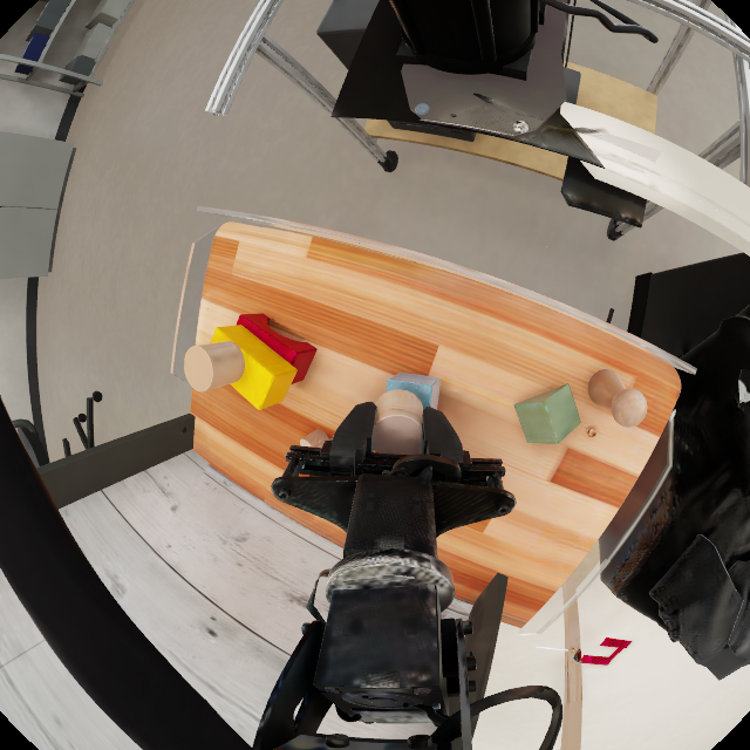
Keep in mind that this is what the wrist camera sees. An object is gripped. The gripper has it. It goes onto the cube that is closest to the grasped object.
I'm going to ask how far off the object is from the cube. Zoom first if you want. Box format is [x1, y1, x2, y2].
[350, 350, 470, 470]
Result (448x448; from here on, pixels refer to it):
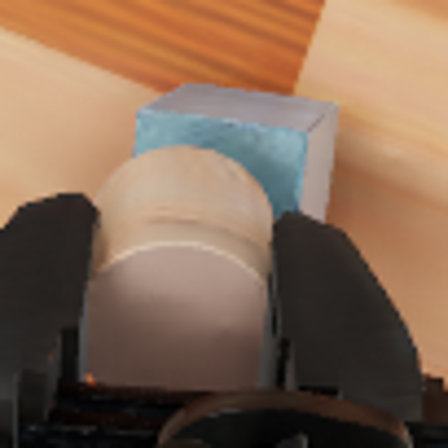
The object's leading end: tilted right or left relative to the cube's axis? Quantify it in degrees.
16° left
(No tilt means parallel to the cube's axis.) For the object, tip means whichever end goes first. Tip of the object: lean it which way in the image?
Right
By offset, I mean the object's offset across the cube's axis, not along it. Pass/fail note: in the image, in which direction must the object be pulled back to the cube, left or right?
Right
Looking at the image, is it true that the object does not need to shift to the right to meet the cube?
No
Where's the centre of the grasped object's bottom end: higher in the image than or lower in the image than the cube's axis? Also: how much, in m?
0.001 m lower
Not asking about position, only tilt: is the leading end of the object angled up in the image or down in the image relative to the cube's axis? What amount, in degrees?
12° up
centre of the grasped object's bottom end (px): (181, 227)
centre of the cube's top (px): (211, 209)
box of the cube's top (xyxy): [120, 105, 308, 311]
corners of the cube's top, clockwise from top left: (134, 105), (308, 132), (287, 311), (120, 279)
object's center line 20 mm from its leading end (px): (178, 294)
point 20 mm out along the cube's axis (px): (175, 243)
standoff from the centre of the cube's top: 0.010 m
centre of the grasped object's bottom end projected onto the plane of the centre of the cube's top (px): (199, 210)
